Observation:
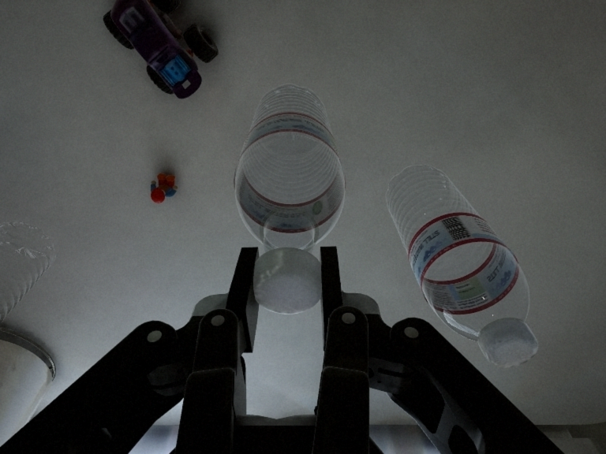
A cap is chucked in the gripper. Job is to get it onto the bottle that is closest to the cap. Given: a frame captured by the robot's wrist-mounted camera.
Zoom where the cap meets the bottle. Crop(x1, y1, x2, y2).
crop(210, 190, 350, 330)
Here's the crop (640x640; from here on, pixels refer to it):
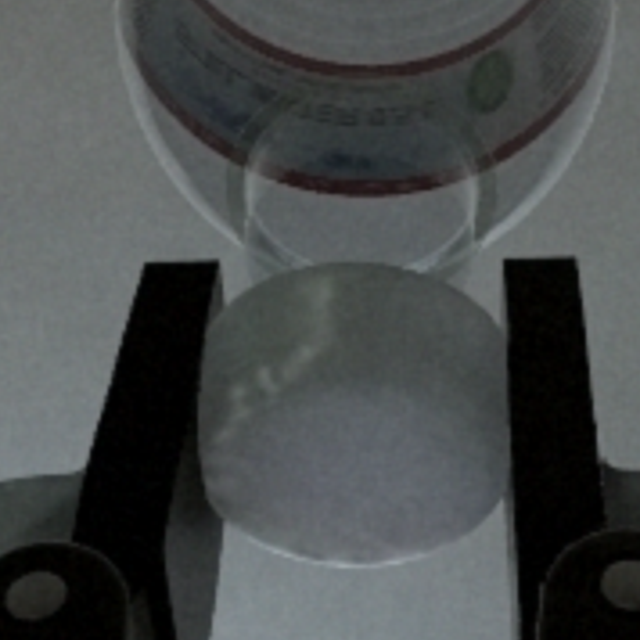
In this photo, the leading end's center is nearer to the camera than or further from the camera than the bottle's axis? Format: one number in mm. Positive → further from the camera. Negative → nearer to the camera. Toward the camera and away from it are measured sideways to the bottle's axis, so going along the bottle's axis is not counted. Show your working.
Leading end at [356, 374], bottle at [359, 252]
Gap along the axis ≈ 15.4 mm
Pushed straight on, it lands at [360, 273]
Its miss has a component of 21.7 px further from the camera
Scale that way ≈ 8.41 px/mm
Offset = 21.7 / 8.41 = 2.6 mm
So: 2.6
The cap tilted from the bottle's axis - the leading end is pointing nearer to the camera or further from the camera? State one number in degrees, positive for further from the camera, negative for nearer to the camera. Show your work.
Leading end at [356, 374]
10 mm back along its center line: [352, 459]
If it were straight, that would be at [353, 449]
The difference has a component of 11.4 px further from the camera
At about 8.91 px/mm, that's 11.4 / 8.91 = 1.3 mm
Its back end leans asin(1.3 / 10) = 7° that way, so its leading end points nearer to the camera
So: -7
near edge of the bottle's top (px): [362, 152]
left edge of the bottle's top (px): [241, 247]
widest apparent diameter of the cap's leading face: 317 px
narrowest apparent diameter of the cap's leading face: 219 px
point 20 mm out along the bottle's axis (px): [353, 384]
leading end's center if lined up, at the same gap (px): [355, 351]
